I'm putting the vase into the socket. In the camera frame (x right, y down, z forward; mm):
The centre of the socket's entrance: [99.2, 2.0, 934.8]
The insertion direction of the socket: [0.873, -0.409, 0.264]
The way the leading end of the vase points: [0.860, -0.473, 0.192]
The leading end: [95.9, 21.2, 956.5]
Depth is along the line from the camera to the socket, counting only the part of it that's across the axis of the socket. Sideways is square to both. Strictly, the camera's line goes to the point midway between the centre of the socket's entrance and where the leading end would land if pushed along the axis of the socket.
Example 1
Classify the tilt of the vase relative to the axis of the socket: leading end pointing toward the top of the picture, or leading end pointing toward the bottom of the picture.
Up

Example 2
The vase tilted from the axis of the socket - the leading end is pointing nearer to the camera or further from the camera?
Nearer

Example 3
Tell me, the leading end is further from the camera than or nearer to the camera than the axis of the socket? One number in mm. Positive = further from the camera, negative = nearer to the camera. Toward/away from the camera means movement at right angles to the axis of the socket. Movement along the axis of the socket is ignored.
24.8

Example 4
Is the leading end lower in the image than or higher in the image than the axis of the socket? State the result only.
Lower
